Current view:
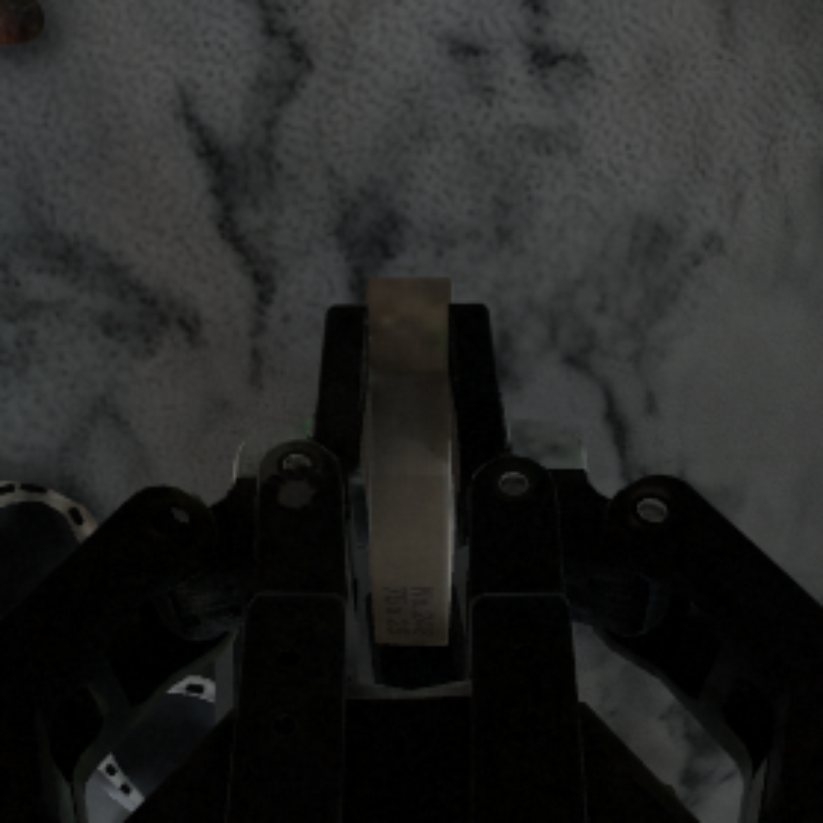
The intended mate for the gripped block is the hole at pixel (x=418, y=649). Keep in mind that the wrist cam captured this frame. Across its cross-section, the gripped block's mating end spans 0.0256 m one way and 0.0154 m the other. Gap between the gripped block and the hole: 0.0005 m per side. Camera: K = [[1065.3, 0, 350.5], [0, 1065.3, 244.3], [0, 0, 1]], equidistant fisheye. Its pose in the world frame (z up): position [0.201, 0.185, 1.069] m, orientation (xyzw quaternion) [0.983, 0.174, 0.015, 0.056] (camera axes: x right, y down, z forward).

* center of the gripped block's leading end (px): (415, 598)
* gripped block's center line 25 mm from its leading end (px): (408, 523)
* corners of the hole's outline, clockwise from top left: (373, 603), (448, 593), (467, 697), (385, 708)
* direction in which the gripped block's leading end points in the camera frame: [0.09, 0.82, 0.56]
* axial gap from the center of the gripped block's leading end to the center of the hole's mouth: 4 mm
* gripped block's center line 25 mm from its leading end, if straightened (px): (410, 525)
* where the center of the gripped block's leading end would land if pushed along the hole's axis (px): (416, 607)
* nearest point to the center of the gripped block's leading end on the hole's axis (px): (417, 640)

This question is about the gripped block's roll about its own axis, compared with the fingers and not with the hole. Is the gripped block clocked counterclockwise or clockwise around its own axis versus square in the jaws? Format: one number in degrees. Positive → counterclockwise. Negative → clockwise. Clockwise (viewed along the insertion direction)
-4

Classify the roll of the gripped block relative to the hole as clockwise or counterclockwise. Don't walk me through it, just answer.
clockwise

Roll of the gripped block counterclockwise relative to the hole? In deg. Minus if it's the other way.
-10

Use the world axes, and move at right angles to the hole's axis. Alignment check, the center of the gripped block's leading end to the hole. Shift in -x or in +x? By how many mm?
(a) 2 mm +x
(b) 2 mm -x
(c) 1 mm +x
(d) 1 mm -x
a

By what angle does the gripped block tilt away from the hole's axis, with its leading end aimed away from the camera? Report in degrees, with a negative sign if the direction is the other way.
-1

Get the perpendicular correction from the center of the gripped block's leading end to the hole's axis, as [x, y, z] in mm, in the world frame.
[1.8, -4.9, 9.4]

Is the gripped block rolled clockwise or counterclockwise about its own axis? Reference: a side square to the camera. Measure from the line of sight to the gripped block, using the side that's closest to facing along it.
clockwise

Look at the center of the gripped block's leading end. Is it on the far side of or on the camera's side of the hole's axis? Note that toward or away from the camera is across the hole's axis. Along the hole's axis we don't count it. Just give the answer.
far side

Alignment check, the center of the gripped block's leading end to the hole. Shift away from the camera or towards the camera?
towards

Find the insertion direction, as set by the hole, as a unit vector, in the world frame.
[0.38, -0.79, -0.48]
